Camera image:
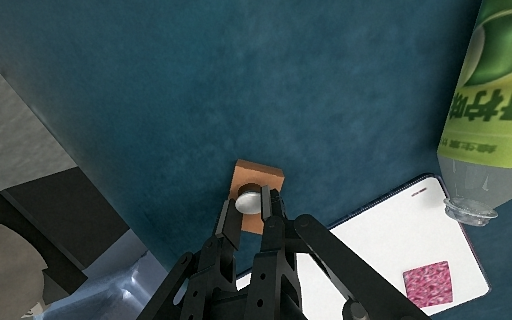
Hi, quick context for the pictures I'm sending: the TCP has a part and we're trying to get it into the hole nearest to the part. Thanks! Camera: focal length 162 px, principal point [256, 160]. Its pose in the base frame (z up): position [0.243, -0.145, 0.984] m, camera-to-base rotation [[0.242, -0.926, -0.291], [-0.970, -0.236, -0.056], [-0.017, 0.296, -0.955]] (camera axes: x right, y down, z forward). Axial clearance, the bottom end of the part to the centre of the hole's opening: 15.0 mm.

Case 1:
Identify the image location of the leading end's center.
[251, 196]
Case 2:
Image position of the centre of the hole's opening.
[251, 196]
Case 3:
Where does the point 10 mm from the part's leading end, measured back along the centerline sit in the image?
[251, 206]
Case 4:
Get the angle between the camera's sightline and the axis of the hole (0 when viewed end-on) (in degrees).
30
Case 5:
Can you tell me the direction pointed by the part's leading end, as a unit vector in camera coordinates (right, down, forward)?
[-0.08, -0.64, 0.76]
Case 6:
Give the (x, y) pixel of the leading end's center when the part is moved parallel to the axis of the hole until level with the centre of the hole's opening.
[251, 189]
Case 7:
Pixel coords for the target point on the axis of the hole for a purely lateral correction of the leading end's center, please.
[250, 204]
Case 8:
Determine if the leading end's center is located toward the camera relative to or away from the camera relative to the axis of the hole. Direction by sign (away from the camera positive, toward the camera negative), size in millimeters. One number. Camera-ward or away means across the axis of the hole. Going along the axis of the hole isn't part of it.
-8.2
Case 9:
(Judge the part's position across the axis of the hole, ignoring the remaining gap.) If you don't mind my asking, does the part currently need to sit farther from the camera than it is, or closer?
farther
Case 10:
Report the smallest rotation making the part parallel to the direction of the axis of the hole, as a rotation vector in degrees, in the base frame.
[-11, 21, 0]
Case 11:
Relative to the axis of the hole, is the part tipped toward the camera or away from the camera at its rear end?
Away
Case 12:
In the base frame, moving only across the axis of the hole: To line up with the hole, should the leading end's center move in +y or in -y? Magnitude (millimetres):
1.4 mm -y
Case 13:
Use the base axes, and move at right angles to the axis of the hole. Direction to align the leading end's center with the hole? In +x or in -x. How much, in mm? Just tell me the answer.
8.1 mm -x
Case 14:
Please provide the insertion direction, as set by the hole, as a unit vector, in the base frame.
[0.00, 0.00, -1.00]
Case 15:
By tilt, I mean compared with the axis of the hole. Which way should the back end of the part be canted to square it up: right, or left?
It should be canted left.
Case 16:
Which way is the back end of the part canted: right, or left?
It's canted right.
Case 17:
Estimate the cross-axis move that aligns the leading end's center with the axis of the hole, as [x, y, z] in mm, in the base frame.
[-8.1, -1.4, 0.0]
